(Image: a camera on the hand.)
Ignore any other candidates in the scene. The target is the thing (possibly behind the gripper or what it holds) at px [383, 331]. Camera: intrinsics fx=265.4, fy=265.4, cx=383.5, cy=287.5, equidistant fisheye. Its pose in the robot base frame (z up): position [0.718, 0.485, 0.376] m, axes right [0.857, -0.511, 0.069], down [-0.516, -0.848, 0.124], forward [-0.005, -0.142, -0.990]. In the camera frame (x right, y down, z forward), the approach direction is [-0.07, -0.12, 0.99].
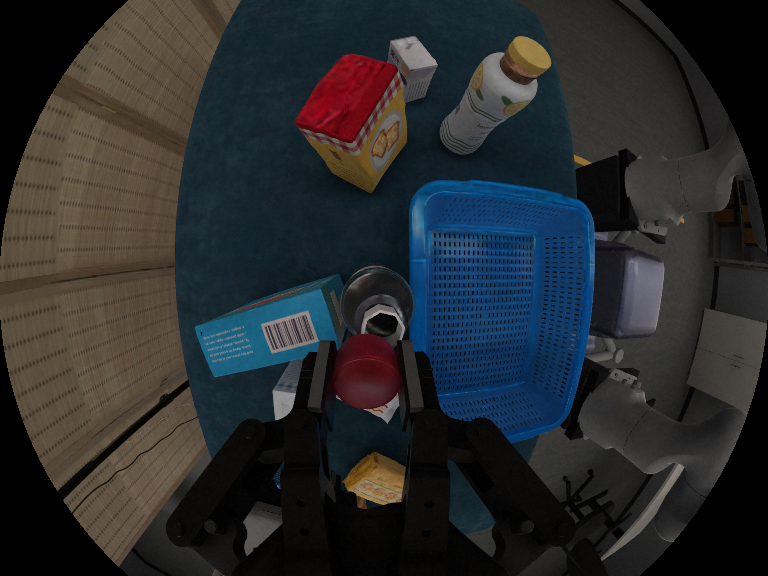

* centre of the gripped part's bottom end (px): (366,360)
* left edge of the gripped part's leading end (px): (336,362)
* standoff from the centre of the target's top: 17.5 mm
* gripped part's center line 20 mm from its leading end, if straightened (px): (366,378)
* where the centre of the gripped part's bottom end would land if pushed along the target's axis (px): (366,348)
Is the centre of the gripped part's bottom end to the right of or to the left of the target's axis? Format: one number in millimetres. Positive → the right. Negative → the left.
-10.4
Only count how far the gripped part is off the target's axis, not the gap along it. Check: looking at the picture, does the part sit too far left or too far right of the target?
Too far left
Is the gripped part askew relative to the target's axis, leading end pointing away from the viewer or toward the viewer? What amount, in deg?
toward, 9°
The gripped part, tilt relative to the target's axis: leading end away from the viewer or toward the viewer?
toward
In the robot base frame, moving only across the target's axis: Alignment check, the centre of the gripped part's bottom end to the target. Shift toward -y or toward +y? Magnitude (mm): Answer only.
+y, 3.4 mm
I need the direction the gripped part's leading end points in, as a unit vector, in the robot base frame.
[0.09, 0.14, -0.99]
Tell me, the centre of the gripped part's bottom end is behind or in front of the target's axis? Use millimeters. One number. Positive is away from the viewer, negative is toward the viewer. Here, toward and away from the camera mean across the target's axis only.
8.7
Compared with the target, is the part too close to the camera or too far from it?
Too far
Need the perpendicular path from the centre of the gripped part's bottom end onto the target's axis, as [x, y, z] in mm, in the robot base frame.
[13.1, 3.4, 0.0]
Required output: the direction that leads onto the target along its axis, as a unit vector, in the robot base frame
[0.00, 0.00, -1.00]
